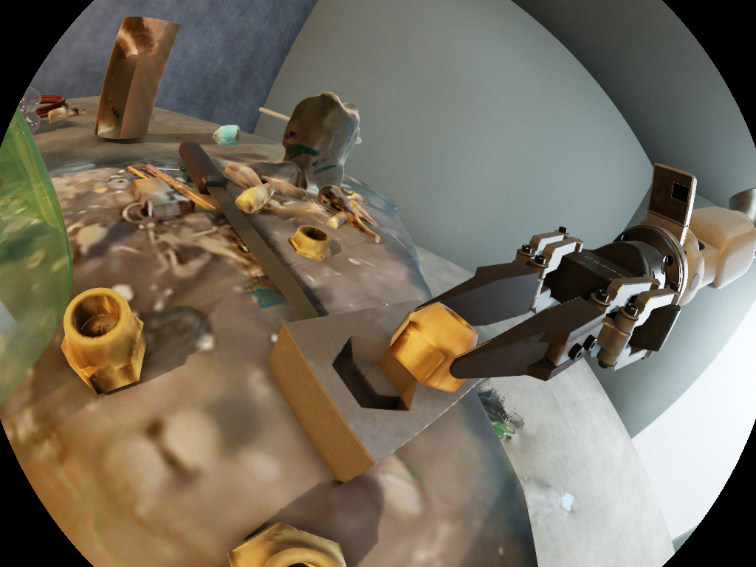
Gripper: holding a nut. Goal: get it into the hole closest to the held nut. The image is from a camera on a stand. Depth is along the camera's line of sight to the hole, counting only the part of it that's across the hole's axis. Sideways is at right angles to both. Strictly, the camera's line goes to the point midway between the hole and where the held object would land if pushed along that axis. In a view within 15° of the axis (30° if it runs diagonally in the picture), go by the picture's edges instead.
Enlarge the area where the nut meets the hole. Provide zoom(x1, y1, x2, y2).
zoom(240, 280, 460, 500)
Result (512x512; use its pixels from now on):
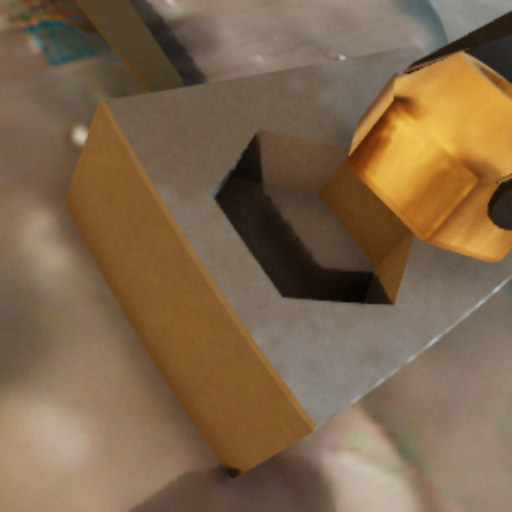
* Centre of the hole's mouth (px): (322, 213)
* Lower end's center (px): (421, 194)
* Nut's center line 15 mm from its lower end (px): (491, 109)
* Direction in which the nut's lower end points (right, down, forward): [-0.57, 0.80, 0.19]
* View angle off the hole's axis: 46.4 deg
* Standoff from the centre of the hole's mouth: 4.2 mm
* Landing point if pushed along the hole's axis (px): (404, 212)
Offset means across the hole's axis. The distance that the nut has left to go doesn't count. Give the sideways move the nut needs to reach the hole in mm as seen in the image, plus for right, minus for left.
-8.0 mm
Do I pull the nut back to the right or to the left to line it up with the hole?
left
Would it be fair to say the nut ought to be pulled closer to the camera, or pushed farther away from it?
pulled
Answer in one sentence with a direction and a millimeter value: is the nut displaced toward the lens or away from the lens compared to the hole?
It is displaced 10.9 mm away from the lens.
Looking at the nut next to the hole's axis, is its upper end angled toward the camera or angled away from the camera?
Away
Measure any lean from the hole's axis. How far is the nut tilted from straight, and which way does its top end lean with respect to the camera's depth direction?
18.3 degrees, top end away from the camera
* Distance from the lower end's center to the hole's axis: 13.5 mm
